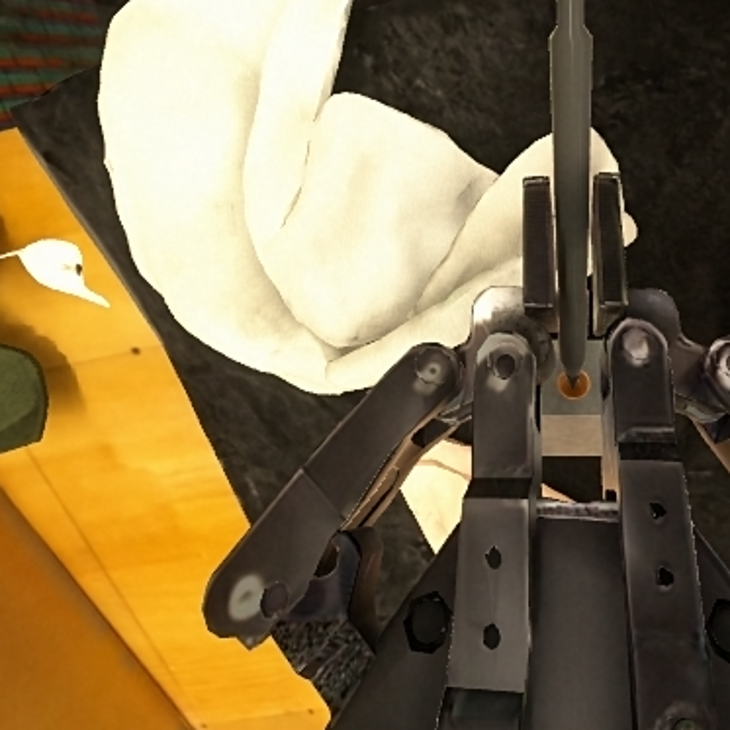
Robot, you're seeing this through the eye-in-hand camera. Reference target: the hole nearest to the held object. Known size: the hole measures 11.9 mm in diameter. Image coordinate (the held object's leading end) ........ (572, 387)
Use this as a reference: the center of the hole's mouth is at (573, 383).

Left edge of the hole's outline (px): (558, 383)
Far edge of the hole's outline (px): (573, 369)
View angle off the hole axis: 28 degrees
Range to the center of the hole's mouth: 21.1 cm
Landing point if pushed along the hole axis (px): (572, 399)
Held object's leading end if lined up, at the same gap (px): (573, 371)
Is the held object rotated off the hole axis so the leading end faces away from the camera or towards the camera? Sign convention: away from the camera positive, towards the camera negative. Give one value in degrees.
-8
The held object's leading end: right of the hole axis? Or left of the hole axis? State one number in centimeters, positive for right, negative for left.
0.0
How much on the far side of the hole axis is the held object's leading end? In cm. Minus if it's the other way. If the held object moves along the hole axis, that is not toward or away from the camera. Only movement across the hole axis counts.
-0.7
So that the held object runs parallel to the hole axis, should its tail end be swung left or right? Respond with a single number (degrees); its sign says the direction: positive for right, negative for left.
0
